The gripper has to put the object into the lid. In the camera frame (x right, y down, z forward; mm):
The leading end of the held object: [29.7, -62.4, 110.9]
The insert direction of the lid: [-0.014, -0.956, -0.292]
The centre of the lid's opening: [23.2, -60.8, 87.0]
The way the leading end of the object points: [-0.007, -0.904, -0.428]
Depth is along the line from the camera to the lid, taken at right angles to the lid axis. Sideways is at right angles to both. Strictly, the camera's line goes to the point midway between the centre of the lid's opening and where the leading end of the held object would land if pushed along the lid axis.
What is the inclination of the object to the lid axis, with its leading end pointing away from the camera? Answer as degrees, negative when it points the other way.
-8

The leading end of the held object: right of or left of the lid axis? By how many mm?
Right, 0.9 mm

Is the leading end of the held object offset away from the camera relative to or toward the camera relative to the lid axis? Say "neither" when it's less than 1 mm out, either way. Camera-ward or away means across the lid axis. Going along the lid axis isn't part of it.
Away

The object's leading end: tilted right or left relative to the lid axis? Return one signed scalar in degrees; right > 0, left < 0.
2
